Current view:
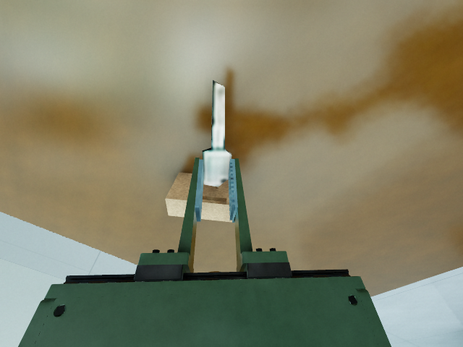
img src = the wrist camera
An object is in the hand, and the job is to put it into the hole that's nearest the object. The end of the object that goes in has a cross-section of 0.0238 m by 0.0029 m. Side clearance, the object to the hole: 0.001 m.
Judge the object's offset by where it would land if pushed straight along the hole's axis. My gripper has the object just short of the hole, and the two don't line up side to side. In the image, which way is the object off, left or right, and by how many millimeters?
Right, 2.0 mm
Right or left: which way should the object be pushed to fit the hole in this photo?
It should be pushed to the left.
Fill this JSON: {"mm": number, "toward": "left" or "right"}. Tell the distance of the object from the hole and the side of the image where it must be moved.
{"mm": 2.0, "toward": "left"}
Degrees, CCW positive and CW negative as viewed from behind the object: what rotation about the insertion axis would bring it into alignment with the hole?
-13°
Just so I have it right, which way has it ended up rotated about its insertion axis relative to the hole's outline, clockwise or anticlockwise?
Anticlockwise
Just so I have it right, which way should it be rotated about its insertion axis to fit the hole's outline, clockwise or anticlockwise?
Clockwise
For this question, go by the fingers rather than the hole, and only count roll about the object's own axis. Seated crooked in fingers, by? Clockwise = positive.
-6°
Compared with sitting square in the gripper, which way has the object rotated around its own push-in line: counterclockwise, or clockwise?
It has rotated counterclockwise, by 6 degrees.
